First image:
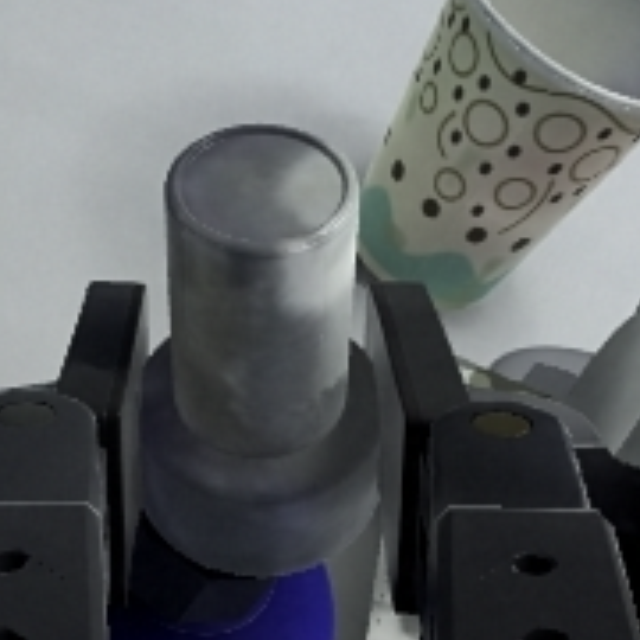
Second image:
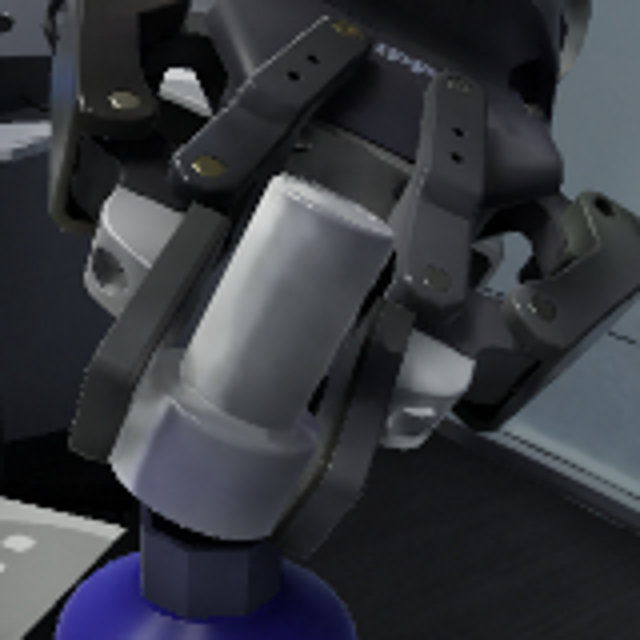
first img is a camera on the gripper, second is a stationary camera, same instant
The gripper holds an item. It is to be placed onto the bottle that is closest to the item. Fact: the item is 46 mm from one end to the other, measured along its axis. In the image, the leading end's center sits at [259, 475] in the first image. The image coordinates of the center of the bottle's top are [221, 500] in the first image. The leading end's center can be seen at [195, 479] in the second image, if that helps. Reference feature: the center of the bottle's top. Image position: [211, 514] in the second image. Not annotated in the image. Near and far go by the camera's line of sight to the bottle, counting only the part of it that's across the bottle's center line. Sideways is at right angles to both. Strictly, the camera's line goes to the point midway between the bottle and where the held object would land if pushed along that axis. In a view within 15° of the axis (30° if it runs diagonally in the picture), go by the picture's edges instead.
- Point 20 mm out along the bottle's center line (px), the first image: [287, 406]
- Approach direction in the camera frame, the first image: [-0.42, 0.74, 0.53]
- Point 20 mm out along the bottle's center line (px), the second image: [215, 392]
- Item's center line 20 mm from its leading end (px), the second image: [252, 368]
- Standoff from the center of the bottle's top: 6 mm
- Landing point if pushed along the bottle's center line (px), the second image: [194, 514]
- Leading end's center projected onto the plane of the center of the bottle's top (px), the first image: [240, 501]
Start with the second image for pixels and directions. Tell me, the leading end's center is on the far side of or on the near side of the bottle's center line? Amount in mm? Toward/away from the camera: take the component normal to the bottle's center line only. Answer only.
0 mm
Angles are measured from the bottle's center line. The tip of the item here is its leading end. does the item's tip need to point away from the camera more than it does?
no
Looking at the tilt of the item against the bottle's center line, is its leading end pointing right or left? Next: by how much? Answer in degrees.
Left, 22 deg
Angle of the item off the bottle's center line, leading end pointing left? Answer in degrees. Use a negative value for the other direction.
22
